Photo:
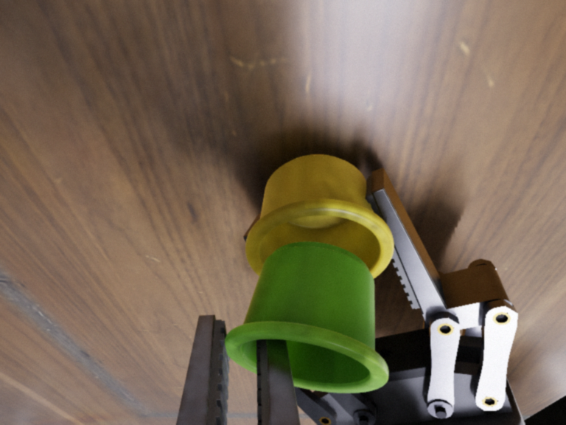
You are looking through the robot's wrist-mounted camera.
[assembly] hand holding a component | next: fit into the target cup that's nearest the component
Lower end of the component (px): [318, 270]
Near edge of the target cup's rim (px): [315, 216]
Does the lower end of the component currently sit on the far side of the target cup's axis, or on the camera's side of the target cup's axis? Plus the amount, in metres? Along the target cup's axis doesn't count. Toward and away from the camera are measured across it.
0.0002 m to the camera's side
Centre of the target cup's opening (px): [318, 256]
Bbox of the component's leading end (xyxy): [269, 241, 370, 294]
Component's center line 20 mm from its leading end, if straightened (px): [321, 322]
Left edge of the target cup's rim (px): [258, 260]
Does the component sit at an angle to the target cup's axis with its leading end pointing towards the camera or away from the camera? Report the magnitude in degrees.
3° towards
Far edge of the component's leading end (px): [320, 294]
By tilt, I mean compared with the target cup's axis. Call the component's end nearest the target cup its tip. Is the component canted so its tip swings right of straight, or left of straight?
Right
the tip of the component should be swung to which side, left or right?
left
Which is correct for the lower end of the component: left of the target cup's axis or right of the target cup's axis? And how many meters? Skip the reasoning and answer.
0.0003 m left
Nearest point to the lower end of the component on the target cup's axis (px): [319, 270]
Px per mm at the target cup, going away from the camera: 1.6
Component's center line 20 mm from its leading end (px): [310, 322]
